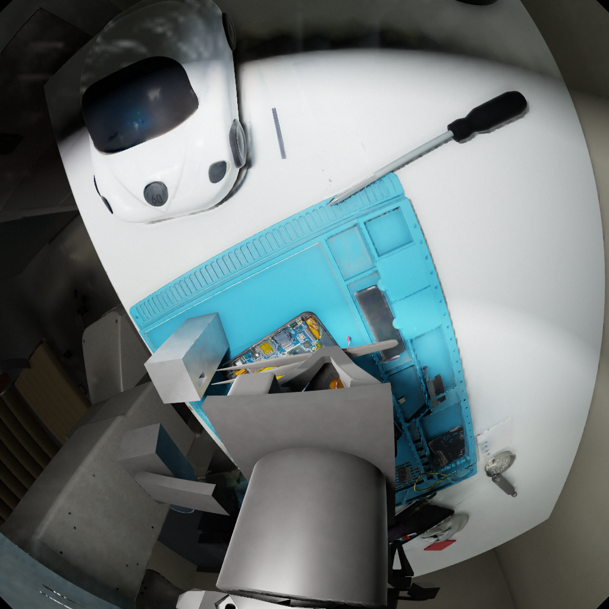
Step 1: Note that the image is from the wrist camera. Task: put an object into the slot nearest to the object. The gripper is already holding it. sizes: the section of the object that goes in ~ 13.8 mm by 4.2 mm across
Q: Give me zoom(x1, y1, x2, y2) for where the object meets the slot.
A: zoom(170, 320, 300, 450)
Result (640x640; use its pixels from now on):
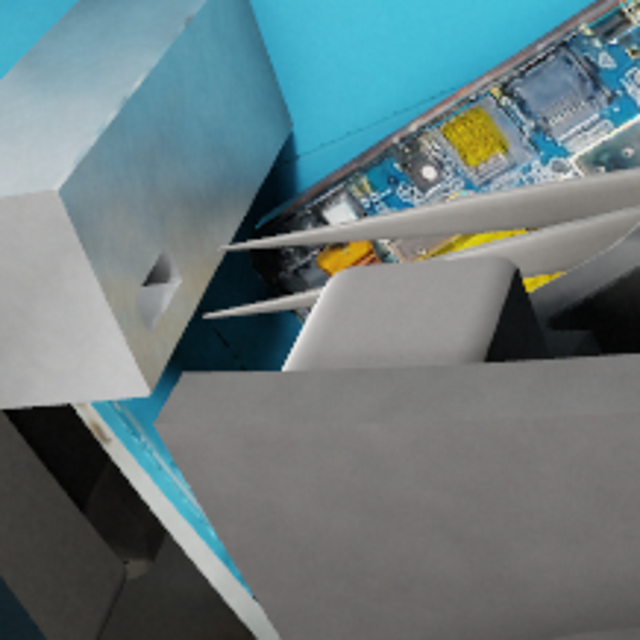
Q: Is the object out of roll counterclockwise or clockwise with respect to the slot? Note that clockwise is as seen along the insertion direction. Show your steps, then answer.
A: Across its leading end, its midline runs from (203, 317) to (217, 248)
Matched to the slot, that would run from (198, 308) to (222, 258)
So it's rolled about 17° counterclockwise
Answer: Counterclockwise
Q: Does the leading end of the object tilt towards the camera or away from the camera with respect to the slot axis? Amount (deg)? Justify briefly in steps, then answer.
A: Leading end at (210, 282)
50 mm back along its center line: (530, 230)
If it were straight, that would be at (529, 234)
The difference has a component of 1.6 px away from the camera
At about 1.61 px/mm, that's 1.6 / 1.61 = 1.0 mm
Its tail end leans asin(1.0 / 50) = 1° that way, so its leading end points towards the camera
Answer: 1° towards
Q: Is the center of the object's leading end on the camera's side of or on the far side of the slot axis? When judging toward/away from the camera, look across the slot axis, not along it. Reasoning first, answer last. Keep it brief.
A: Leading end at (210, 282), slot at (158, 289)
Gap along the axis ≈ 11.4 mm
Pushed straight in, it lands at (145, 291)
Its miss has a component of 13.7 px towards the camera
Scale that way ≈ 3.01 px/mm
Offset = 13.7 / 3.01 = 4.6 mm
Answer: Camera's side
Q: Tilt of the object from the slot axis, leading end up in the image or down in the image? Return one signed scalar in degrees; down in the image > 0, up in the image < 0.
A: 1
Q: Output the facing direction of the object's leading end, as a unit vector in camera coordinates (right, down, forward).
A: [-0.98, 0.21, 0.07]
